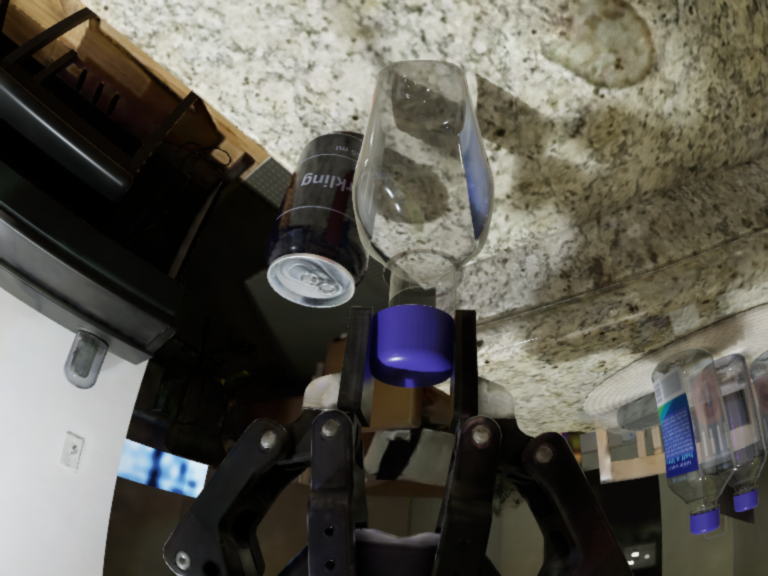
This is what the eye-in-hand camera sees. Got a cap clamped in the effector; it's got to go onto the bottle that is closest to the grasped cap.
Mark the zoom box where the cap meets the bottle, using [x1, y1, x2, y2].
[350, 260, 510, 420]
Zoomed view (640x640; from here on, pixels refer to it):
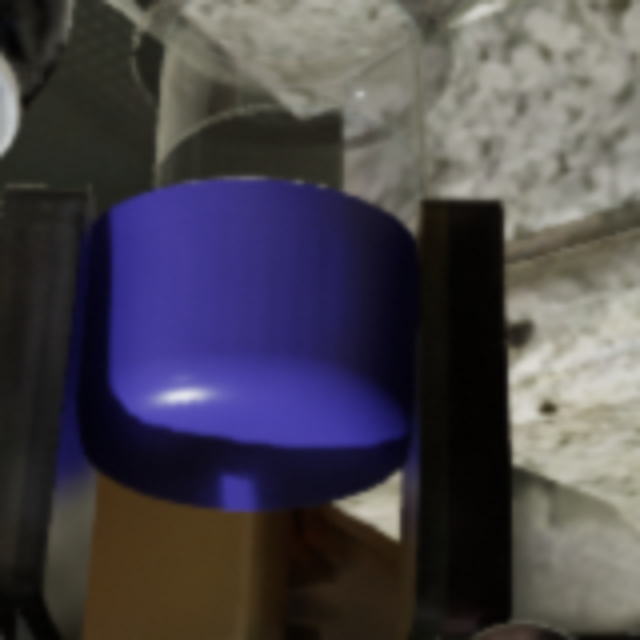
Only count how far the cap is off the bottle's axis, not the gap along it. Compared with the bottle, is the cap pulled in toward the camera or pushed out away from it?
Pushed out
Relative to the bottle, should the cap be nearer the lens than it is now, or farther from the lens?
Nearer
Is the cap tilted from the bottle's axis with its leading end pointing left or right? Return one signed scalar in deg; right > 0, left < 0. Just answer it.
-1
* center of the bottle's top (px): (292, 189)
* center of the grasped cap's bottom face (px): (250, 261)
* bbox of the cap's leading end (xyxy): [79, 173, 421, 332]
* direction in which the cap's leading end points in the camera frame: [0.06, -0.84, 0.55]
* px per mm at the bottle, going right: 10.8
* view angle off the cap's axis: 63 degrees
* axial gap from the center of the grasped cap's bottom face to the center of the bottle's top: 6.6 mm
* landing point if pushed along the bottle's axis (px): (252, 199)
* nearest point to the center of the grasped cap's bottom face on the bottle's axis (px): (290, 252)
